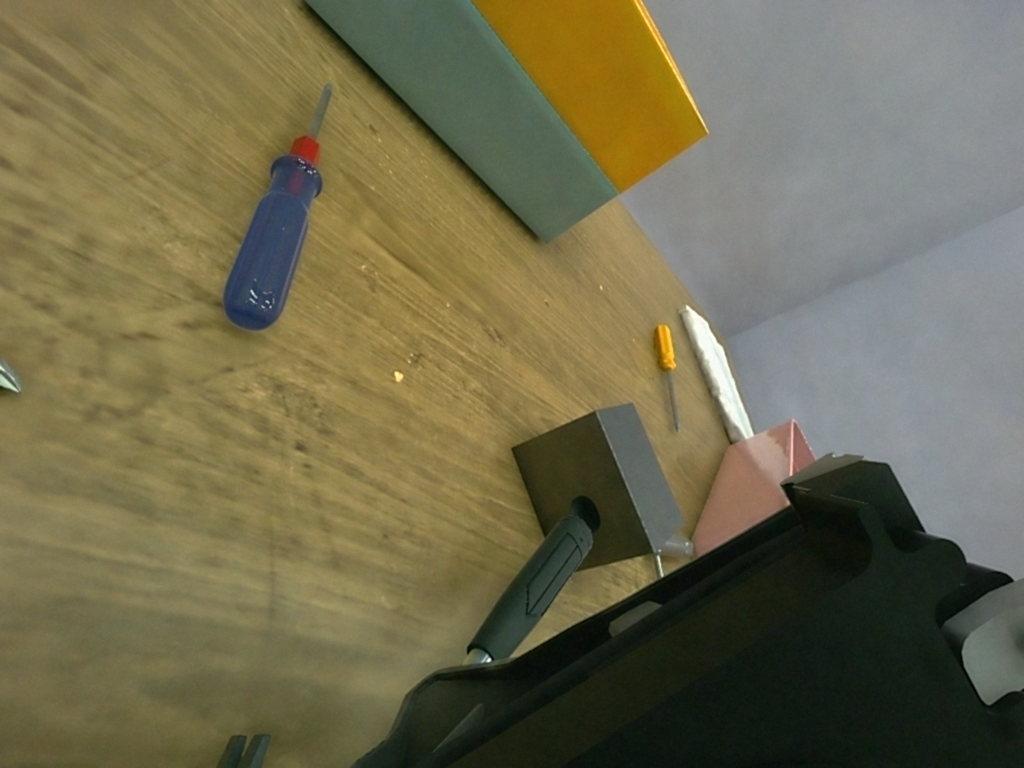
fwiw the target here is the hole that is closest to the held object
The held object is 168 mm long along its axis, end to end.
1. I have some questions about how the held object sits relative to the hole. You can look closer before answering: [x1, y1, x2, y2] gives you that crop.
[460, 430, 660, 630]
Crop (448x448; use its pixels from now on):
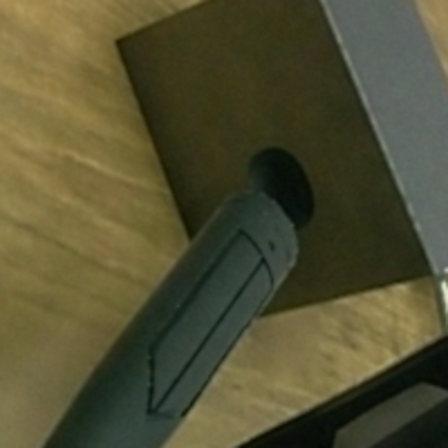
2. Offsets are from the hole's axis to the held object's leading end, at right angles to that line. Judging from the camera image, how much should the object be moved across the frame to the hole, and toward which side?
6.7 mm toward the left
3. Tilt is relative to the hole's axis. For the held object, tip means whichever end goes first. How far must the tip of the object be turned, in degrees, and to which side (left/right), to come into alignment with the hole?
3.6 degrees, right
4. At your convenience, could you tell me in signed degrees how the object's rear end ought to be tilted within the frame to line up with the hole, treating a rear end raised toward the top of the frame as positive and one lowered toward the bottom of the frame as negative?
+12.0°
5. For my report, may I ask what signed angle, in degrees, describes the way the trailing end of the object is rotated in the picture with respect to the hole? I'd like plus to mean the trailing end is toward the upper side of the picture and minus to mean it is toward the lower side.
-12.0°
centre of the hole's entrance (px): (280, 189)
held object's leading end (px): (262, 227)
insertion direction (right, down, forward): [0.55, -0.04, 0.83]
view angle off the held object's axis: 38.0°
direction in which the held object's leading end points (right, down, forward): [0.49, -0.25, 0.84]
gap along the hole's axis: 22.9 mm
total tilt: 12.5°
